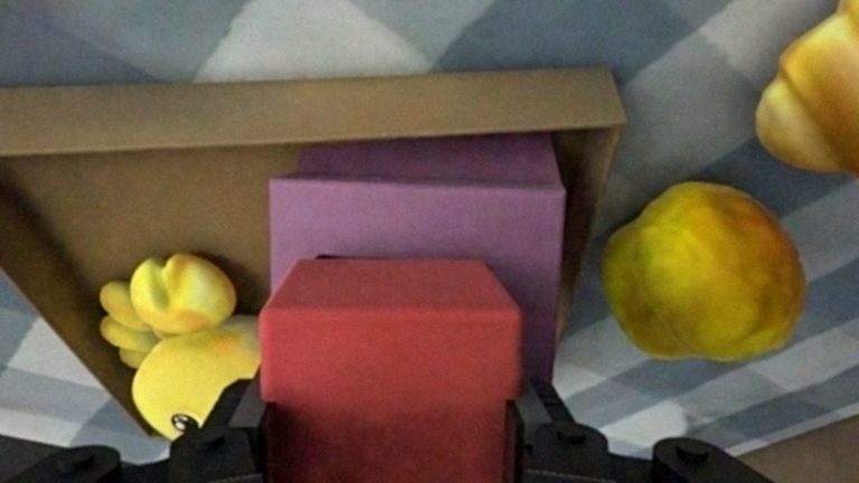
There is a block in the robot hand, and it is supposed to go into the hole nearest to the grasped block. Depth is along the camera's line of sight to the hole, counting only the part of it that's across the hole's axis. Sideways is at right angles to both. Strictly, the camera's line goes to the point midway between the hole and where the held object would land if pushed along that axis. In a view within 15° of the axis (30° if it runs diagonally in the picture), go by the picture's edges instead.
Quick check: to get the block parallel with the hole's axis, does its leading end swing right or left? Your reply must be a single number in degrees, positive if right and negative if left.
9.9

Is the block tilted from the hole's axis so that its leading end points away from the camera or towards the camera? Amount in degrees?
away, 6.0°

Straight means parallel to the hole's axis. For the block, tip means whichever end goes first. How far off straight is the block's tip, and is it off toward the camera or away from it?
6.0°, away from the camera

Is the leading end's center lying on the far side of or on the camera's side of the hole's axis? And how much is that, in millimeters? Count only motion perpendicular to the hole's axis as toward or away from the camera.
camera's side, 3.6 mm

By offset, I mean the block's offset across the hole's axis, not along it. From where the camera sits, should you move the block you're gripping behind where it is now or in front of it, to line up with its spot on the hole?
Behind

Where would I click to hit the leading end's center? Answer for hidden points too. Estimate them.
(389, 351)

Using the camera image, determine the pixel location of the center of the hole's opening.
(399, 345)

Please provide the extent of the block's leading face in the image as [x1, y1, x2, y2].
[293, 258, 485, 440]

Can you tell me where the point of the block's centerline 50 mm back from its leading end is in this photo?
(391, 438)

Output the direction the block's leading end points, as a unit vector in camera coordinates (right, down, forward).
[-0.07, -0.18, 0.98]

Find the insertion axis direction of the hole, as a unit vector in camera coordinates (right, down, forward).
[0.13, -0.19, 0.97]

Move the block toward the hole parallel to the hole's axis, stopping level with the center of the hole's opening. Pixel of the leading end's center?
(399, 332)

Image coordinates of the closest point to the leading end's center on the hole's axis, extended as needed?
(389, 365)
